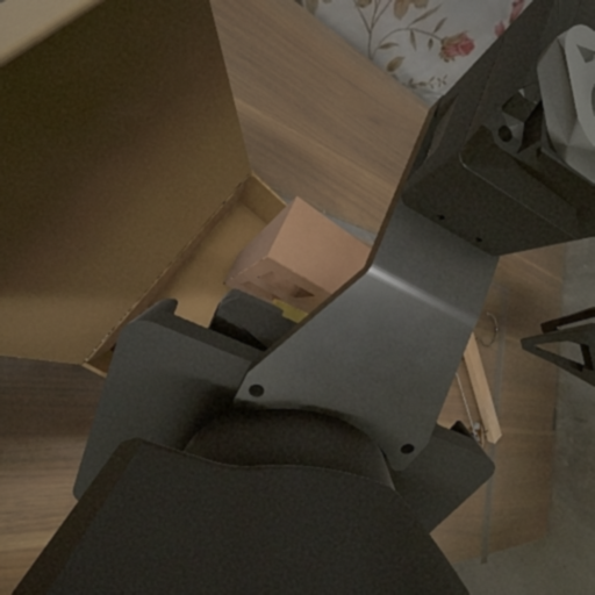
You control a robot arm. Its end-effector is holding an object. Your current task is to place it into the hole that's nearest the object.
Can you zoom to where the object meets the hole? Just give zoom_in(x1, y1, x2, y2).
zoom_in(230, 210, 420, 400)
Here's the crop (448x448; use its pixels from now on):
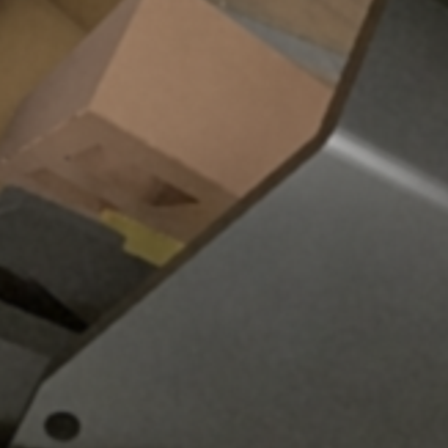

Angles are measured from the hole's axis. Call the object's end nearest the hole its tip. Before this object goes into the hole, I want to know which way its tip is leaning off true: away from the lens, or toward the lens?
Toward the lens

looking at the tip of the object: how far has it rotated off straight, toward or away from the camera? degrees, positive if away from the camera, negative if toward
-11°

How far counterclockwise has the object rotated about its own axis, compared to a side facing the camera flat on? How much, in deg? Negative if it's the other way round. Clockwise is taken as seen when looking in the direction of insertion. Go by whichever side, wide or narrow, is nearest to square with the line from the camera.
-11

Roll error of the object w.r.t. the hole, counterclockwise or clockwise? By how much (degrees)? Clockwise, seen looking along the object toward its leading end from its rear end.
11° counterclockwise

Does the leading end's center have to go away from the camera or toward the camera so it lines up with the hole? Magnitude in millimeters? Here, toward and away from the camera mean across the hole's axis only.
Unclear from this view: somewhere between 7.0 mm away and 21.0 mm away. I'd look again from closer, or from another side.

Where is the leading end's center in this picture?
(159, 233)

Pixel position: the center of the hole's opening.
(129, 179)

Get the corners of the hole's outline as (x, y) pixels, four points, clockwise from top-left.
(63, 158), (98, 143), (202, 202), (153, 207)

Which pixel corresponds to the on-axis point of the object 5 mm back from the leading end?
(151, 250)

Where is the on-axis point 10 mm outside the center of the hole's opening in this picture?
(115, 210)

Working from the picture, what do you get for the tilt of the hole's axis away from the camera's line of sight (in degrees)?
76

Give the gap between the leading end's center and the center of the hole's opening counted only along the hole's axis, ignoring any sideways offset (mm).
12.9

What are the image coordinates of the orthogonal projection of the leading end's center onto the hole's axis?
(110, 219)

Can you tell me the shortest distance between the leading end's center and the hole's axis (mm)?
17.8
